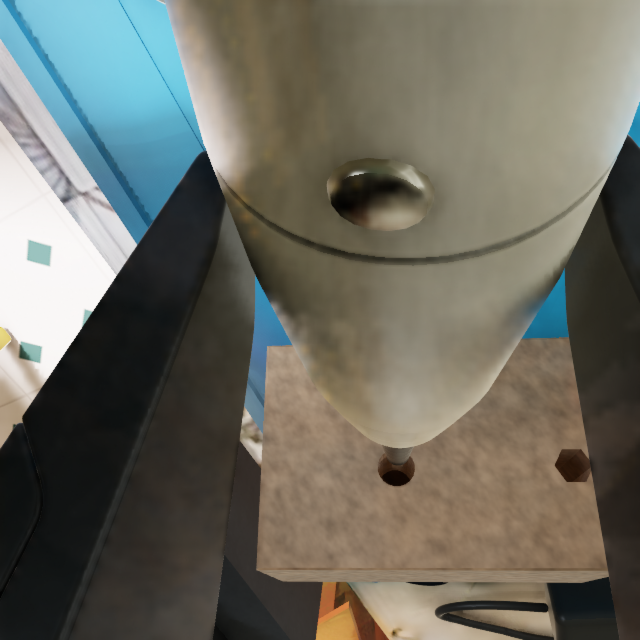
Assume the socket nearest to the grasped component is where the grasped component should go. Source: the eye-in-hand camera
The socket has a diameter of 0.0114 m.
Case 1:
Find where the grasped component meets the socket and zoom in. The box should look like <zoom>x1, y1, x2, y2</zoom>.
<zoom>330, 400, 450, 520</zoom>
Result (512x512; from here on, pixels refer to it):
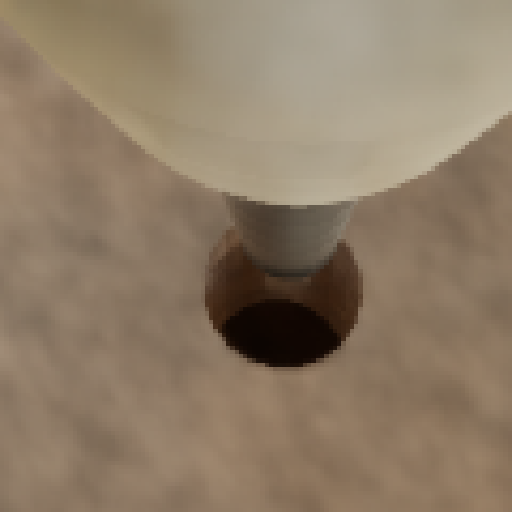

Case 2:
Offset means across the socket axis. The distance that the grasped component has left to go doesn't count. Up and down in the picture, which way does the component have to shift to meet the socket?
Up

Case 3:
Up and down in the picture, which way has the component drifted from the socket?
Down

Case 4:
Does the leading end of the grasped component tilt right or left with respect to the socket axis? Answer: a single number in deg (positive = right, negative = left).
0

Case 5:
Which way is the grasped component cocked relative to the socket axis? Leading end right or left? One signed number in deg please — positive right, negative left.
0
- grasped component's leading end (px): (288, 229)
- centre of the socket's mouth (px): (282, 288)
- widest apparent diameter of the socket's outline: 160 px
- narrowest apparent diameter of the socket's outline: 155 px
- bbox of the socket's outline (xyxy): [203, 210, 362, 367]
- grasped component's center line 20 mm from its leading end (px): (291, 146)
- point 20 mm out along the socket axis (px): (286, 220)

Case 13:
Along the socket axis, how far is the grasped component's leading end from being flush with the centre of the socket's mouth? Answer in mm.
Can't tell exactly from nearly end-on: roughly 15 to 36 mm. A side view would help.
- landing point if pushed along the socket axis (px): (283, 318)
